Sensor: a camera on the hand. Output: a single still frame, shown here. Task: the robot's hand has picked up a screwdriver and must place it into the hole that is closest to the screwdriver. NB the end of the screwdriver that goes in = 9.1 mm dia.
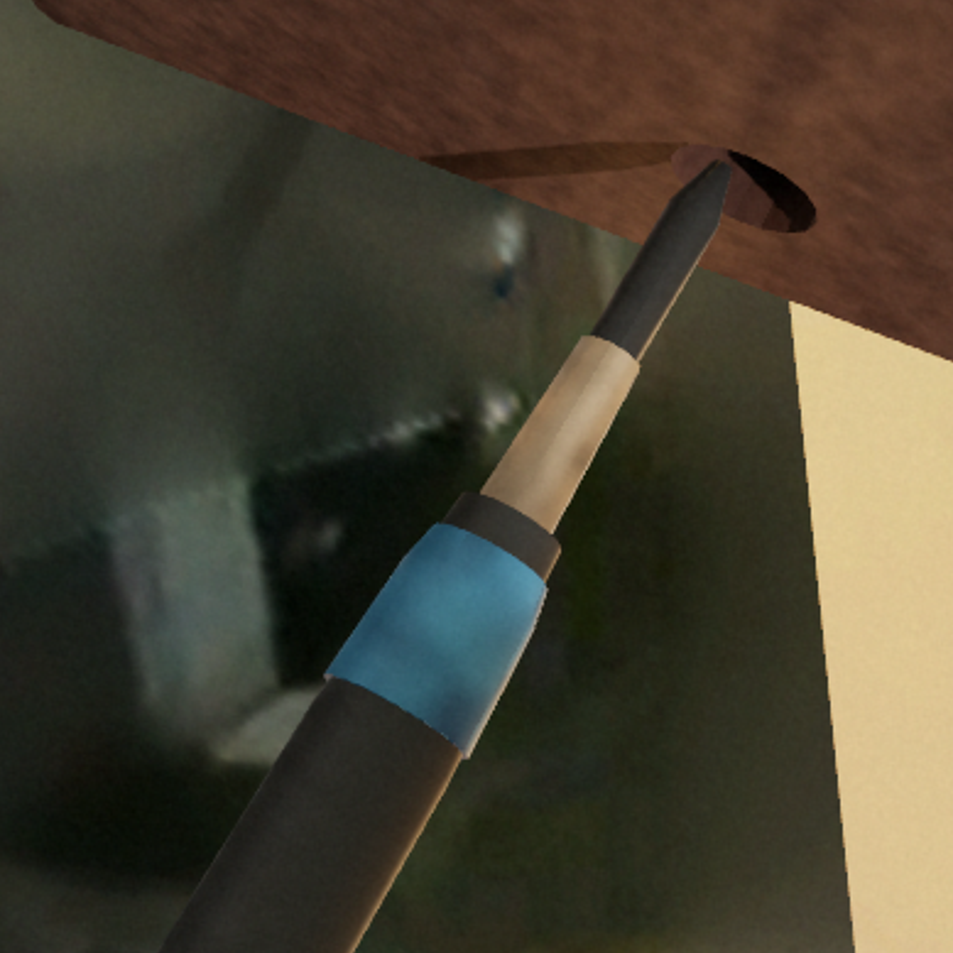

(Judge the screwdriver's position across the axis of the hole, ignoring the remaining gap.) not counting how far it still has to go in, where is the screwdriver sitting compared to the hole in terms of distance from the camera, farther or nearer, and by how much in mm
nearer, 6.2 mm
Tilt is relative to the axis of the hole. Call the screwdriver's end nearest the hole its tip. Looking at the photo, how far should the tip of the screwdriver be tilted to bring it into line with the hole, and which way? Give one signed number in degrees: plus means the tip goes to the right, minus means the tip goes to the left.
-3°
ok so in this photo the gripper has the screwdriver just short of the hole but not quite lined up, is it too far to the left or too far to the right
too far to the left
